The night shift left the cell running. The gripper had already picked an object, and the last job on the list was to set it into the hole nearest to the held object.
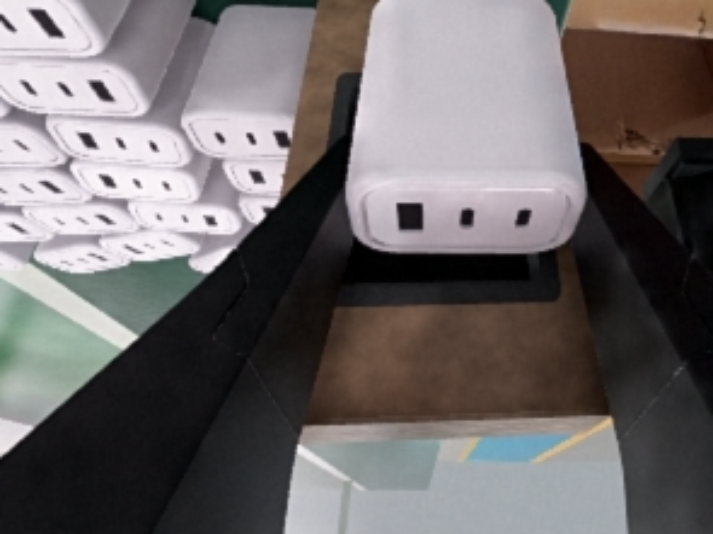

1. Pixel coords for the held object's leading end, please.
(461, 152)

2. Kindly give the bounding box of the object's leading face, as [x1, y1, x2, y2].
[375, 72, 547, 255]

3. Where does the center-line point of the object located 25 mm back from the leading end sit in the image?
(466, 83)

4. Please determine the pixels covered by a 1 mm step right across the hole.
3.9

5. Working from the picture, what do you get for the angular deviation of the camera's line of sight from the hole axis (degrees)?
29 degrees

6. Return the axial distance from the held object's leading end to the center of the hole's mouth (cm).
1.0 cm

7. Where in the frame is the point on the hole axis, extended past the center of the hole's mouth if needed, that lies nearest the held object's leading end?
(434, 150)

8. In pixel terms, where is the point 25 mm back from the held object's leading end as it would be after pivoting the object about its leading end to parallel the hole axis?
(463, 90)

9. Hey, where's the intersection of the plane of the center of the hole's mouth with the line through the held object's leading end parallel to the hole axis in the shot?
(460, 173)

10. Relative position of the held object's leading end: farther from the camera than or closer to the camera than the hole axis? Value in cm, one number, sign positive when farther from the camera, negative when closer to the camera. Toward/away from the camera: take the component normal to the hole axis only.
-0.1

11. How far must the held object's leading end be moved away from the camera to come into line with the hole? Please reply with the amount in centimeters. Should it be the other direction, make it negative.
0.1

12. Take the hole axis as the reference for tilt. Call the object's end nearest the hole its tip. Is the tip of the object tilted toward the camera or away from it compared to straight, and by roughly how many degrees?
Toward the camera, 4°

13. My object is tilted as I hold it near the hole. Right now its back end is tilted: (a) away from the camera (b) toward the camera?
a

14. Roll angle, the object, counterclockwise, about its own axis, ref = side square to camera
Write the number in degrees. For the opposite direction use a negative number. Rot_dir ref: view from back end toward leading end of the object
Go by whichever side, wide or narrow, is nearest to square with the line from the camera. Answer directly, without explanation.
4

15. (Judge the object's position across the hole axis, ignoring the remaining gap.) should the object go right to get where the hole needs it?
no

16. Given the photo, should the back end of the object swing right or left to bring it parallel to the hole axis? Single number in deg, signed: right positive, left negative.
-1
